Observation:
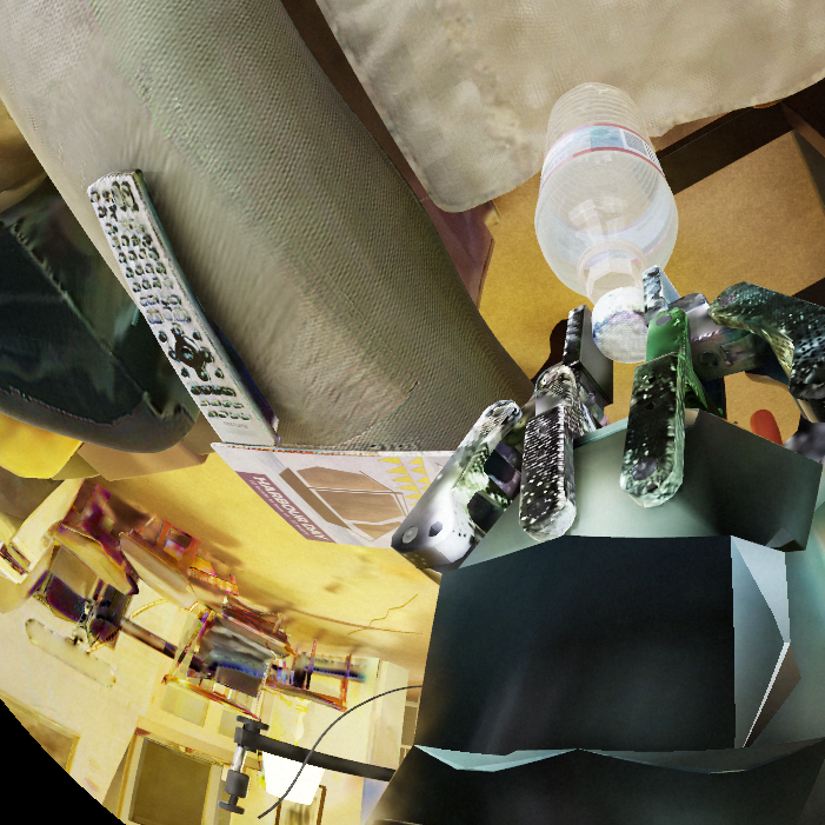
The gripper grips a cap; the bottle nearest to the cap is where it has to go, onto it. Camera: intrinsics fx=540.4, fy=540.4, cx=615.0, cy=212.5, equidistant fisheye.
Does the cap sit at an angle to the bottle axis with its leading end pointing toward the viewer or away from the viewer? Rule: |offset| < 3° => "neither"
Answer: Away

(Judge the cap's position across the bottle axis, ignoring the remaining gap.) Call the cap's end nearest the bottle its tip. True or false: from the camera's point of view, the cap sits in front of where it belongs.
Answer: False

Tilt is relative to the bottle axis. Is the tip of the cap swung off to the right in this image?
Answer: Yes.

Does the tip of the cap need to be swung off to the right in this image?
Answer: No.

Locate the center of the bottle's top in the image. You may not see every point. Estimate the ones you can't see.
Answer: [615, 291]

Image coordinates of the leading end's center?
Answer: [629, 318]

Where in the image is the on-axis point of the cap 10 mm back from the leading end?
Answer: [630, 334]

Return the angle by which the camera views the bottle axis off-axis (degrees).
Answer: 37°

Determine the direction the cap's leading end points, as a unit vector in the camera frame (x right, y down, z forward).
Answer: [-0.02, -0.39, 0.92]

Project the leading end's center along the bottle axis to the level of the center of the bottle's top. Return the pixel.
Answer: [626, 298]
